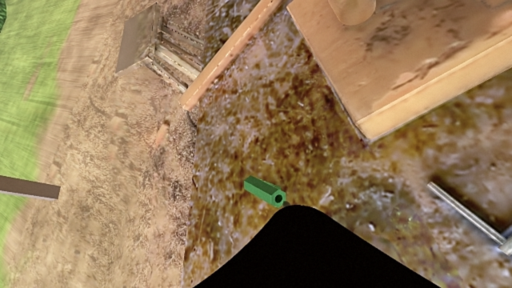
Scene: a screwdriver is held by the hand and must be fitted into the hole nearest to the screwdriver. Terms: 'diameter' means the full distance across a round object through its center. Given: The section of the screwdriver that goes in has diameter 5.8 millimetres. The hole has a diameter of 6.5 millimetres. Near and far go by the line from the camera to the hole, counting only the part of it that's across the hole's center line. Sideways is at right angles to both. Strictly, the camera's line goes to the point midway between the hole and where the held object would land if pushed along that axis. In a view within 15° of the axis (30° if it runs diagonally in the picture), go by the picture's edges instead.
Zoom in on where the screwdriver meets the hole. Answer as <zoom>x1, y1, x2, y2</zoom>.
<zoom>240, 140, 340, 240</zoom>
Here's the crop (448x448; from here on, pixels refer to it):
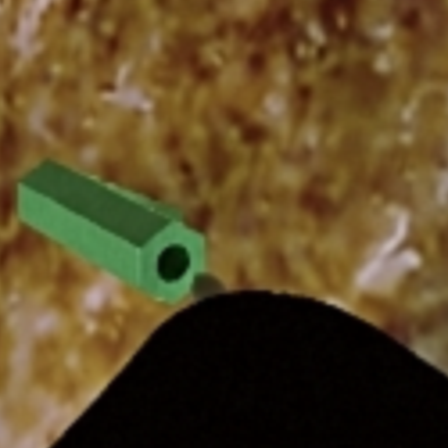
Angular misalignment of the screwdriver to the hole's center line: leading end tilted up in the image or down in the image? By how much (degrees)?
Up, 8.6°
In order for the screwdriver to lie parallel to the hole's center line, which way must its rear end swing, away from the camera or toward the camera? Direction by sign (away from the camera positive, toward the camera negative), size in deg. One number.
19.5
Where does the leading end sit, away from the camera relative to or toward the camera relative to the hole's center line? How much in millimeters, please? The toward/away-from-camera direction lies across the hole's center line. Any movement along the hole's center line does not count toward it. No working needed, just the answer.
0 mm
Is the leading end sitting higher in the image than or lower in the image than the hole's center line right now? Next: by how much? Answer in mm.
0 mm
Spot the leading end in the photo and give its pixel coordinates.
(196, 276)
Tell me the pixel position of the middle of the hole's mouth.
(173, 263)
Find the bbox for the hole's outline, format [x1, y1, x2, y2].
[156, 244, 189, 282]
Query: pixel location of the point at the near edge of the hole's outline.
(159, 255)
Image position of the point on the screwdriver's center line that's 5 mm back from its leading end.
(203, 285)
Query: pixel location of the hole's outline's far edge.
(187, 270)
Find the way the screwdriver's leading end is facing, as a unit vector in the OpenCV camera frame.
[-0.11, -0.10, 0.99]
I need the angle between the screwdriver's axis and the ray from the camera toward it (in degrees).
19.9°
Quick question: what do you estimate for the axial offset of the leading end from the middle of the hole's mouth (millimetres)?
7 mm
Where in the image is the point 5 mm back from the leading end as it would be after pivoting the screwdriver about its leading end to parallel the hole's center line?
(214, 285)
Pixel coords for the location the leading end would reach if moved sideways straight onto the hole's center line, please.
(196, 276)
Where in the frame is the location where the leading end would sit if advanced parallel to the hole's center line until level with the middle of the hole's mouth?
(173, 263)
